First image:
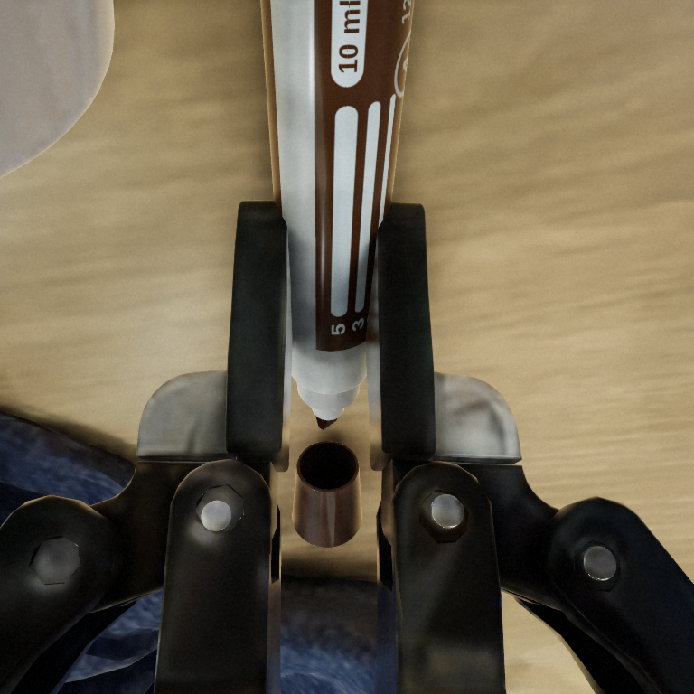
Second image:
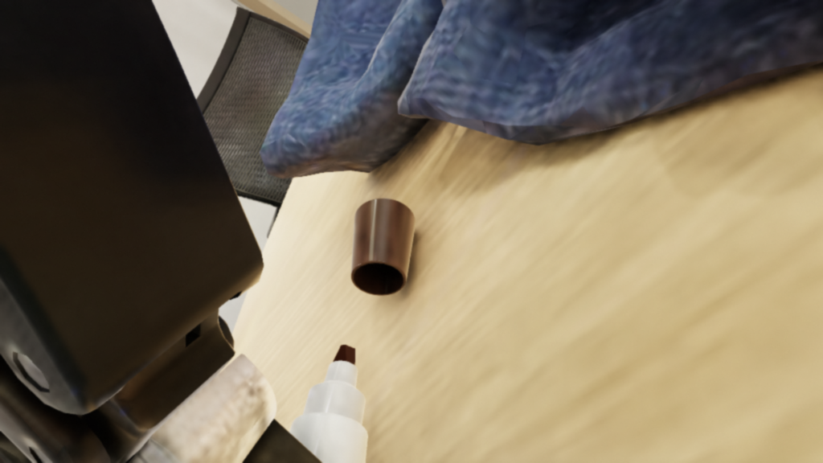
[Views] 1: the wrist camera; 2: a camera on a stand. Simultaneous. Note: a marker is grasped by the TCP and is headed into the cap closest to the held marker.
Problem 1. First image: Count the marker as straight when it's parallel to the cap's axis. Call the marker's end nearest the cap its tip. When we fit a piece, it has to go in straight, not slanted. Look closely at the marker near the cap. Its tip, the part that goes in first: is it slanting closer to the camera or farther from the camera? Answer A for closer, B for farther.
B

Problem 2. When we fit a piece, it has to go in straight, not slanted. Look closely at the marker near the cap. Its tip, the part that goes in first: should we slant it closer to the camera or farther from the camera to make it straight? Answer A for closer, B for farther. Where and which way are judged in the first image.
A

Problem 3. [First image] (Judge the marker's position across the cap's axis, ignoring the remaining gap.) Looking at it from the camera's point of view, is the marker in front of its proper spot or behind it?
front
